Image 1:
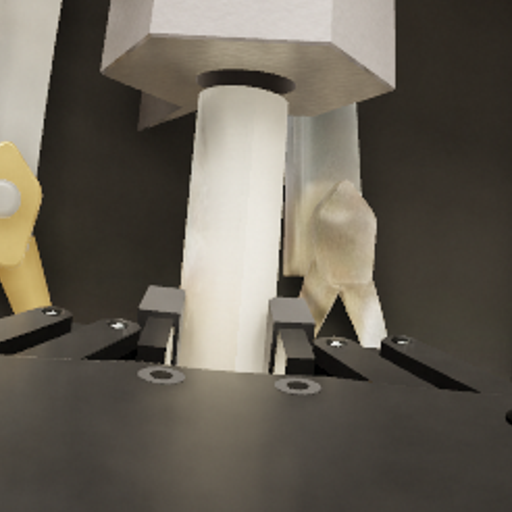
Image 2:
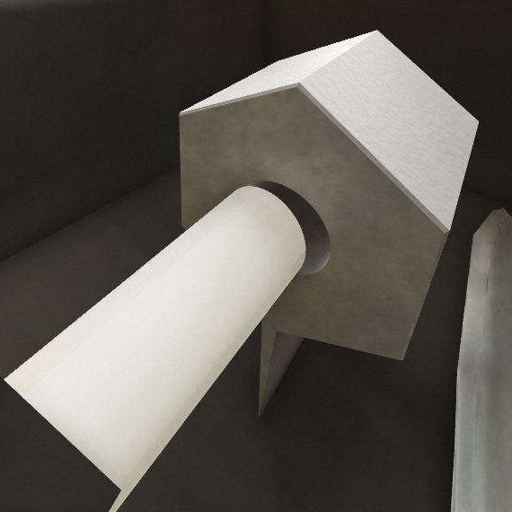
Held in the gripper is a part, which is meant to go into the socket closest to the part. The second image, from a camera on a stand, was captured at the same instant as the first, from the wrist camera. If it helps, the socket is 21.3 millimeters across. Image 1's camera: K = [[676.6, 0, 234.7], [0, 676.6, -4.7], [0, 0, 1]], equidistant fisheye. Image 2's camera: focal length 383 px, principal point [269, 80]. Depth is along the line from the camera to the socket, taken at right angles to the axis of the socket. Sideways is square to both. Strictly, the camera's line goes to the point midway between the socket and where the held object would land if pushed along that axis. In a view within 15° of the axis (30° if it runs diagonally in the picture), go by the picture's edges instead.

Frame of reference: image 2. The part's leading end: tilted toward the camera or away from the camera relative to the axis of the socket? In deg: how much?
away, 1°
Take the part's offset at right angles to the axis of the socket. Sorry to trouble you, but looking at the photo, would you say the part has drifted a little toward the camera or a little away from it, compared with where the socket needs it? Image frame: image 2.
toward
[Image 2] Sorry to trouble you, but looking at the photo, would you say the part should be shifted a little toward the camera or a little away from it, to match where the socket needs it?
away
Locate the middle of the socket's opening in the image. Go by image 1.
[245, 84]
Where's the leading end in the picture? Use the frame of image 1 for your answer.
[243, 99]
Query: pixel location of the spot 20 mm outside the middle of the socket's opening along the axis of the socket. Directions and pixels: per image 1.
[238, 178]
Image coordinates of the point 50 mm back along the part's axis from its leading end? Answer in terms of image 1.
[222, 347]
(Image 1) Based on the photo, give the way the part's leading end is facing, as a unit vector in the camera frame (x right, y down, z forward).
[0.08, -0.90, 0.44]
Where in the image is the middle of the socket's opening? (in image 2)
[280, 228]
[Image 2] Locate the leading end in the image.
[264, 229]
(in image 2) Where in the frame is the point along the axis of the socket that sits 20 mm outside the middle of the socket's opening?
[214, 307]
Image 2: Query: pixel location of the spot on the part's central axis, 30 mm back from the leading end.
[129, 366]
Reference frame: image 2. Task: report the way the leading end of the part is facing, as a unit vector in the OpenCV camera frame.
[0.56, -0.27, 0.79]
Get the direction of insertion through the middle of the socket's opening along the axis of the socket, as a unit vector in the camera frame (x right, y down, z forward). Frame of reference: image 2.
[0.54, -0.31, 0.78]
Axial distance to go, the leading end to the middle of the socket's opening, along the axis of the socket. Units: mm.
4.0 mm
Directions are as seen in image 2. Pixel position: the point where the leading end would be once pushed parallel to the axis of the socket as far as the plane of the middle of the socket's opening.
[275, 217]
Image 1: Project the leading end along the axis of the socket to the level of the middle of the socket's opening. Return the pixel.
[245, 80]
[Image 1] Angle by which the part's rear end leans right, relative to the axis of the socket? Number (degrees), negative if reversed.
0
